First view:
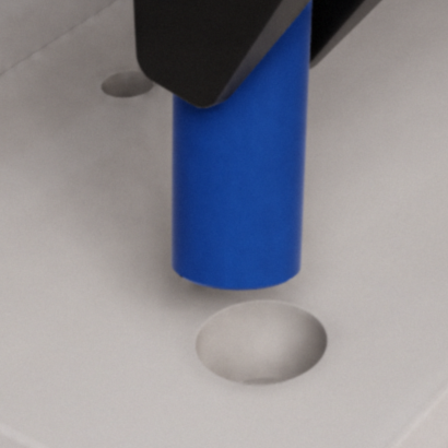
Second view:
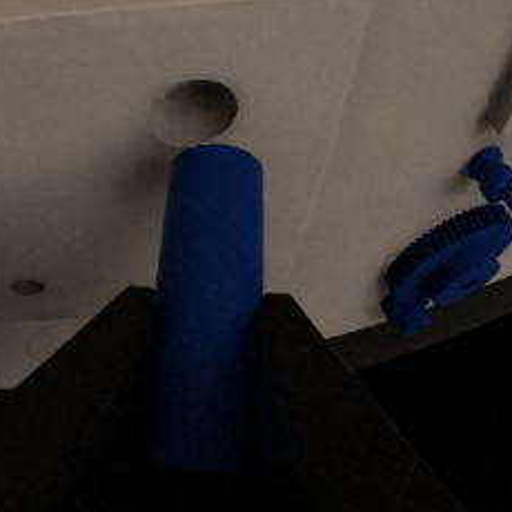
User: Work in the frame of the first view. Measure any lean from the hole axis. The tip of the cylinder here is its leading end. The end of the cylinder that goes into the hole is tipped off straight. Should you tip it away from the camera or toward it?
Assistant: away

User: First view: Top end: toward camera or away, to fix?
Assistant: toward

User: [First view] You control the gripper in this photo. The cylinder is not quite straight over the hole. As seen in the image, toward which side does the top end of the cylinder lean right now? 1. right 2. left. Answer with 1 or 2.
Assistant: 1

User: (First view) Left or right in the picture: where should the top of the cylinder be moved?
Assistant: Left

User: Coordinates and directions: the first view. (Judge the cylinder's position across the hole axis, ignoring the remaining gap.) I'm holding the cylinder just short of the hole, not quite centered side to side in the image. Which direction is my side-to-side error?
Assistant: Leftward.
